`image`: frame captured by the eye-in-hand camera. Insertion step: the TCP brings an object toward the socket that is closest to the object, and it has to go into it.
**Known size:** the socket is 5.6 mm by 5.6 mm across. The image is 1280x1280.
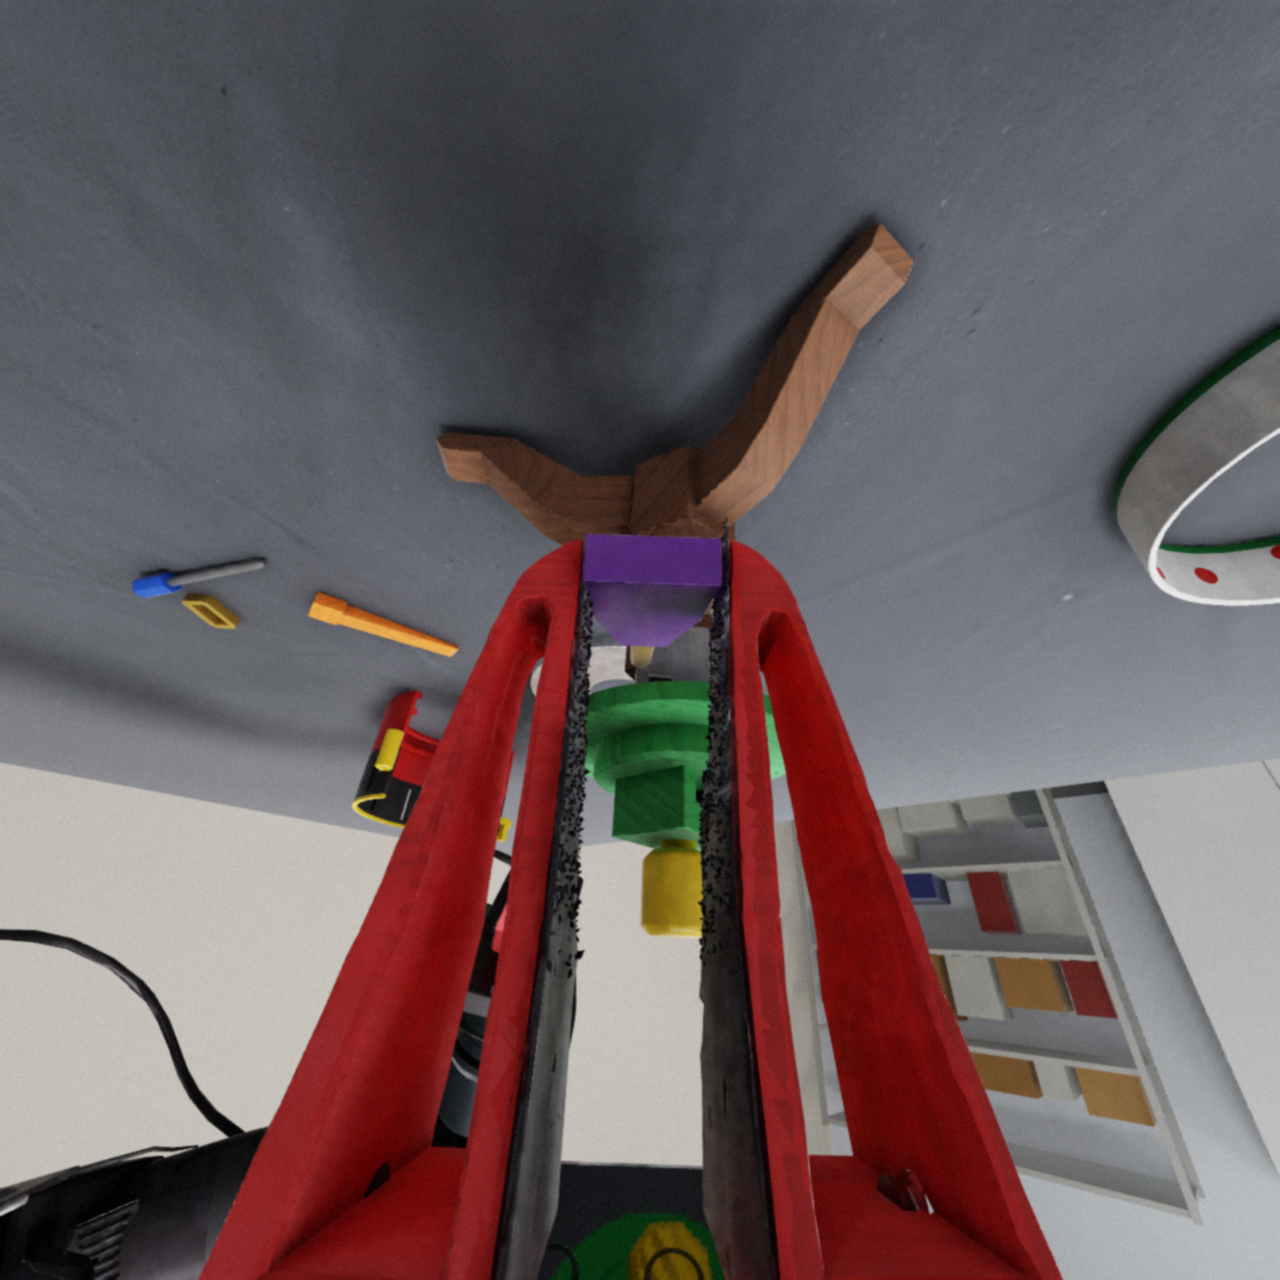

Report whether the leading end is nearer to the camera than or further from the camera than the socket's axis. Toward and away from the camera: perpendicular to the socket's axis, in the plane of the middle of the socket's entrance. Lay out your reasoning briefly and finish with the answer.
Leading end at (640, 658), socket at (660, 686)
Gap along the axis ≈ 4.4 mm
Pushed straight in, it lands at (639, 666)
Its miss has a component of 15.3 px further from the camera
Scale that way ≈ 3.32 px/mm
Offset = 15.3 / 3.32 = 4.6 mm
So: Further
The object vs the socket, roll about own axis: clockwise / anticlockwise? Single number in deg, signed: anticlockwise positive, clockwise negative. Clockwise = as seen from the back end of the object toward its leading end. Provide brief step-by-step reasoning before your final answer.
Across its leading end, its midline runs from (632, 658) to (647, 658)
Matched to the socket, that would run from (632, 658) to (647, 659)
So it's rolled about 2° anticlockwise
So: 2
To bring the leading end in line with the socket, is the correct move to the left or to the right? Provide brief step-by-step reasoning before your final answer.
Leading end at (640, 658), socket at (660, 686)
Gap along the axis ≈ 4.4 mm
Pushed straight in, it lands at (639, 666)
Its miss has a component of 24.3 px to the left
Scale that way ≈ 3.76 px/mm
Offset = 24.3 / 3.76 = 6.5 mm
So: Right
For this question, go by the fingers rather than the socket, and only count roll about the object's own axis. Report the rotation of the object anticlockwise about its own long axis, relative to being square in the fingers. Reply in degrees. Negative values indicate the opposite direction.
1
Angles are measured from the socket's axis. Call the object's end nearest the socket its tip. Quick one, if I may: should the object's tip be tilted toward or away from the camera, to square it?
Toward
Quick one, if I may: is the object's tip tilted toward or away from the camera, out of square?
Away
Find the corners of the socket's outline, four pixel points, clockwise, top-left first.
(649, 675), (671, 677), (671, 697), (648, 695)
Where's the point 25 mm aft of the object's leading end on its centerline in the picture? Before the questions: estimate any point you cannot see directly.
(642, 640)
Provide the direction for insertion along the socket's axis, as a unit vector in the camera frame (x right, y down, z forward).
[-0.07, 0.53, 0.85]
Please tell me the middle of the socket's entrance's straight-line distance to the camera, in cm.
13.2 cm
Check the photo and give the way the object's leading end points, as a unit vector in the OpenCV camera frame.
[-0.02, 0.19, 0.98]
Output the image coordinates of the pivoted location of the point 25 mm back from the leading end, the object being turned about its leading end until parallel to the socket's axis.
(648, 601)
